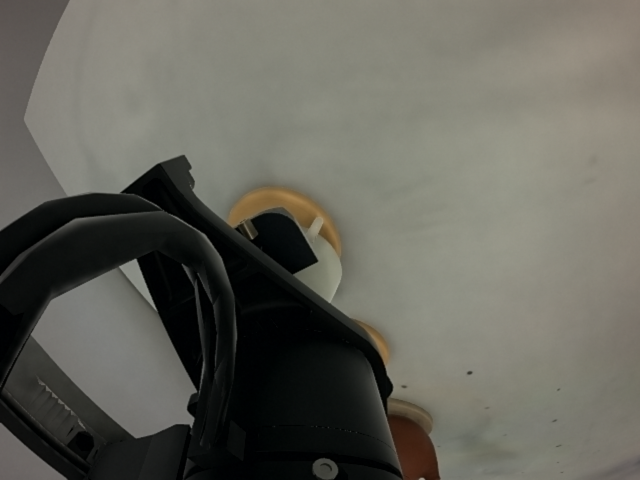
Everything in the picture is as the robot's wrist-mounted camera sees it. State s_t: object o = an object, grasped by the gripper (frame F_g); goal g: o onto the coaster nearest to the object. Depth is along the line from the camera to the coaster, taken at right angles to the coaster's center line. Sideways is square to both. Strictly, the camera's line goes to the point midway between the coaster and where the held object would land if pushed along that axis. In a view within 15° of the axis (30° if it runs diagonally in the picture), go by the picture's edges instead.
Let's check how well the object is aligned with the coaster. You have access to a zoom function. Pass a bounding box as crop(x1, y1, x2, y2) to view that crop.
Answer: crop(130, 110, 400, 380)
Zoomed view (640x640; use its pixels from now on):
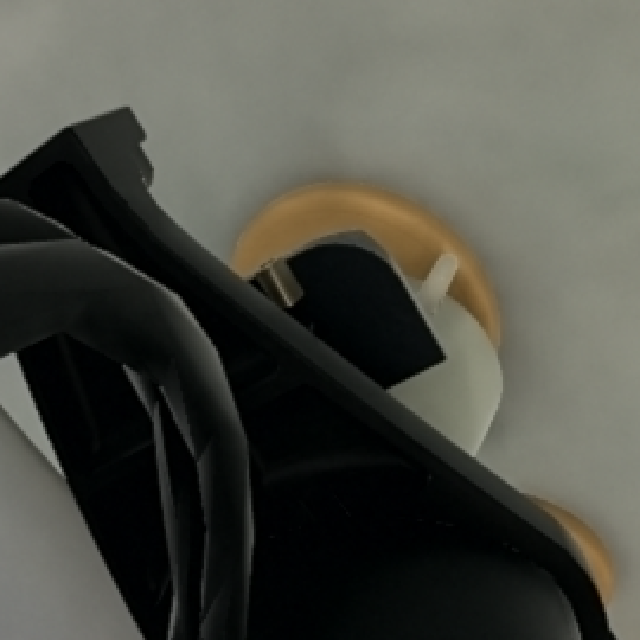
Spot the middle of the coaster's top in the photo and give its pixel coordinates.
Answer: (353, 325)
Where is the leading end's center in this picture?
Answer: (395, 365)
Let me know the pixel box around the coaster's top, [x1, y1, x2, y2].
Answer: [228, 194, 493, 433]
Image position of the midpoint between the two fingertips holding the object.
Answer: (378, 385)
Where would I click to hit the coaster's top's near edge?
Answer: (414, 219)
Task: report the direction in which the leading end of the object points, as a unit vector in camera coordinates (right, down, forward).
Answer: [0.28, -0.51, 0.82]
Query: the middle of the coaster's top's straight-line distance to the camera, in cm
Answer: 19.2 cm
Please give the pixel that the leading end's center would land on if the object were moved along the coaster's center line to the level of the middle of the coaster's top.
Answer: (399, 358)
